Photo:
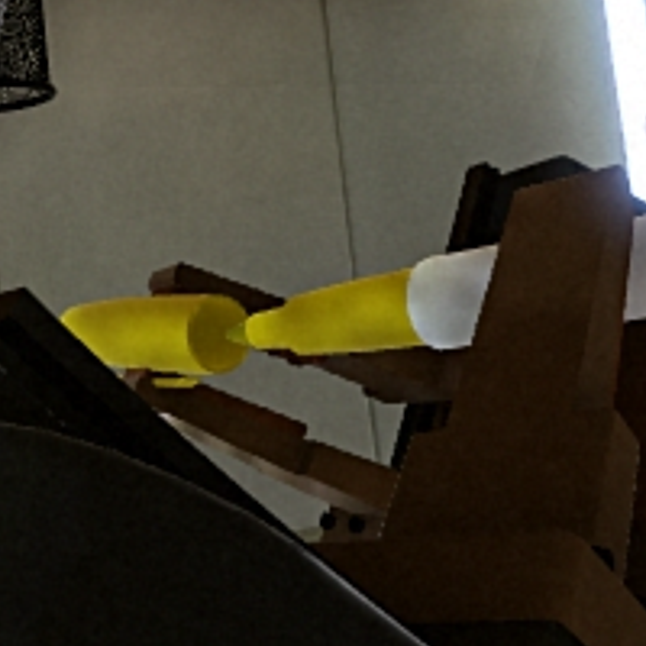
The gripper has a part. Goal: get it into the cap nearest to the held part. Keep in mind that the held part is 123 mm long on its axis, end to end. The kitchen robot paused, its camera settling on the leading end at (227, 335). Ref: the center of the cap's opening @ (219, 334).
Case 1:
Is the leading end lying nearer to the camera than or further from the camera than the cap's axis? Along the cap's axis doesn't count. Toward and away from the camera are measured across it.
nearer

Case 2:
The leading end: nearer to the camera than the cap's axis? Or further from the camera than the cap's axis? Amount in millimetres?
9 mm nearer

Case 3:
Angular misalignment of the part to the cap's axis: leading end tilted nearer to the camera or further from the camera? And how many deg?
13° nearer

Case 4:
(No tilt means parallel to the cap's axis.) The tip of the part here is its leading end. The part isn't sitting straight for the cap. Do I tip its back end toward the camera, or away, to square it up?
Toward

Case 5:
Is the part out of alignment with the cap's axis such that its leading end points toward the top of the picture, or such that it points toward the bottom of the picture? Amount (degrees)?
6° down

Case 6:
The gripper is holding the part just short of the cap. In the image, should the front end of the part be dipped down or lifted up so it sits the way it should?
up
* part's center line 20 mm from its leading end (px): (333, 320)
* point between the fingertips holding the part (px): (607, 250)
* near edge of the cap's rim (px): (190, 334)
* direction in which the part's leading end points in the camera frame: [-0.83, 0.23, 0.52]
